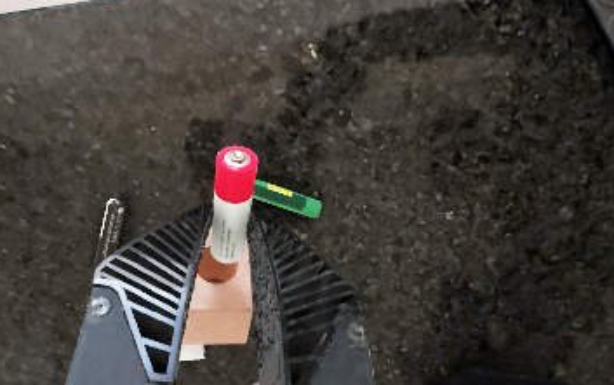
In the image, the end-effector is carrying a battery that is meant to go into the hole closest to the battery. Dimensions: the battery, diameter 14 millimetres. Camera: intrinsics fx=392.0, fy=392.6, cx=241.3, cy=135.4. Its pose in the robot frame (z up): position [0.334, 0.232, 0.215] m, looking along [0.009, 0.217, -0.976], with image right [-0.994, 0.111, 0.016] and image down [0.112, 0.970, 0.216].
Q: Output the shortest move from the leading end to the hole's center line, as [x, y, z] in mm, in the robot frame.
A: [3.5, -3.2, -4.6]
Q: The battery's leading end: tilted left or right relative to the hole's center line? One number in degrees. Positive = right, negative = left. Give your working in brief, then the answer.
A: Leading end at (227, 249)
50 mm back along its center line: (237, 156)
If it were straight, that would be at (235, 162)
The difference has a component of 1.8 px right
At about 3.0 px/mm, that's 1.8 / 3.0 = 0.6 mm
Its tail end leans asin(0.6 / 50) = 1° that way, so its leading end points left
So: -1
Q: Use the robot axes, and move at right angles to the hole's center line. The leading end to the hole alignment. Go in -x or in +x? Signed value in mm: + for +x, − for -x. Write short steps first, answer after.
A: Move right ≈ -4.1 mm, along [-0.98, 0.19, 0.01]
Move away from the camera ≈ 5.2 mm, along [-0.10, -0.46, -0.88]
x: -4.1 × -0.98 + 5.2 × -0.1 = 3.5 mm
So: 3.5
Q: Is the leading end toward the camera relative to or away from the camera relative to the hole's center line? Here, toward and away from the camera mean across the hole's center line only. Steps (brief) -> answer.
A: Leading end at (227, 249), hole at (216, 263)
Gap along the axis ≈ 19.4 mm
Pushed straight in, it lands at (224, 274)
Its miss has a component of 10.5 px toward the camera
Scale that way ≈ 2.02 px/mm
Offset = 10.5 / 2.02 = 5.2 mm
So: Toward
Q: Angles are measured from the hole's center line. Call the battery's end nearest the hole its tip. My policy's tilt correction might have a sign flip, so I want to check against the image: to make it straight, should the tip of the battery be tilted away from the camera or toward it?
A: The tip should be tilted away from the camera.
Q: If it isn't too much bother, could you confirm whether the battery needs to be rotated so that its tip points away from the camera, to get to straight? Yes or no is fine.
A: Yes
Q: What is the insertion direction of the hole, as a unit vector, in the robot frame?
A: [0.17, 0.87, -0.47]
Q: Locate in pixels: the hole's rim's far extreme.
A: (218, 245)
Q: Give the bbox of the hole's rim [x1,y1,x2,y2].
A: [195, 245, 238, 283]
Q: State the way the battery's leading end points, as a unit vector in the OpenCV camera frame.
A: [-0.09, 0.80, 0.59]
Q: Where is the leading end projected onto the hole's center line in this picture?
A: (218, 238)
